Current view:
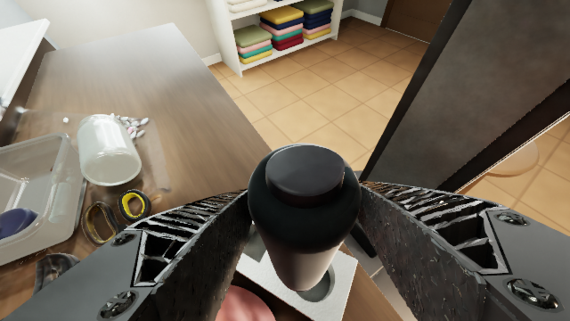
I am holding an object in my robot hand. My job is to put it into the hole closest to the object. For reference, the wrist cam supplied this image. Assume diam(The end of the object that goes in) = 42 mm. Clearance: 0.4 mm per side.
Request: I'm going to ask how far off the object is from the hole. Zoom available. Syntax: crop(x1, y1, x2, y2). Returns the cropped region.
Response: crop(200, 111, 410, 321)
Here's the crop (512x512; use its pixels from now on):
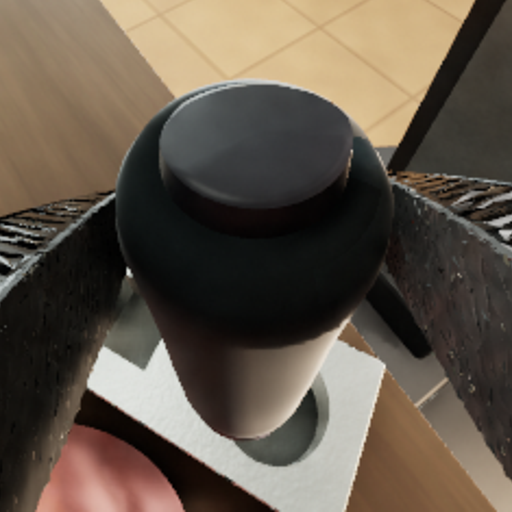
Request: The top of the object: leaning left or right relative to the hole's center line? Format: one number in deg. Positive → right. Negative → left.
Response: -1
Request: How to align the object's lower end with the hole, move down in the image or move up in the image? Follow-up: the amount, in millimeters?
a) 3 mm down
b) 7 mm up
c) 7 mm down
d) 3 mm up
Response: a
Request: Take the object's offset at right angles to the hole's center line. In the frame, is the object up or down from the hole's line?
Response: It's up from the line in the frame.
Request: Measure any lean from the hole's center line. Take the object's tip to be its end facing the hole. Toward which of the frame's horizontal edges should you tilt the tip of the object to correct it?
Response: Toward the top edge
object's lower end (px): [241, 380]
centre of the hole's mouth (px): [274, 399]
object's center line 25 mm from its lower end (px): [242, 357]
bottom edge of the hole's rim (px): [279, 466]
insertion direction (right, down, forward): [0.03, 0.60, 0.80]
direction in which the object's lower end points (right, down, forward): [0.04, 0.69, 0.73]
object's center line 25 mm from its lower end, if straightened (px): [243, 367]
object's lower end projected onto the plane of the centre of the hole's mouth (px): [239, 390]
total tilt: 7°
